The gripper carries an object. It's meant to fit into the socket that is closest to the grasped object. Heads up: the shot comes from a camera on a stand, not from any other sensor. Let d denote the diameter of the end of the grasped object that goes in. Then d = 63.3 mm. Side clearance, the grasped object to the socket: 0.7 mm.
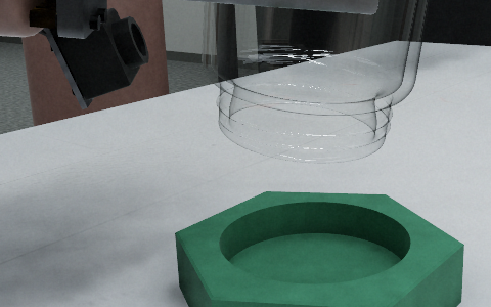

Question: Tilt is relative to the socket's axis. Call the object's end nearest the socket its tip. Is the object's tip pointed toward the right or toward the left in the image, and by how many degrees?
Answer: Toward the left, 7°
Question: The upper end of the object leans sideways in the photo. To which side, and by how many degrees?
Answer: Right, 7°
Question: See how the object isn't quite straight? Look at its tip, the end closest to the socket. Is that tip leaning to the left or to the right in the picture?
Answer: Left
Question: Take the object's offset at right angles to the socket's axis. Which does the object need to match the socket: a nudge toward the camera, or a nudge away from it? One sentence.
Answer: It needs a nudge toward the camera.
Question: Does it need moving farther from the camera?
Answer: No.
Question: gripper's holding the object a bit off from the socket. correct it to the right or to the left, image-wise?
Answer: to the right
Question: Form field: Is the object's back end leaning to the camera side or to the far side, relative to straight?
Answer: The back end leans 6° to the camera side.
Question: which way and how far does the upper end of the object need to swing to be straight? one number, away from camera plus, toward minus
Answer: +6°
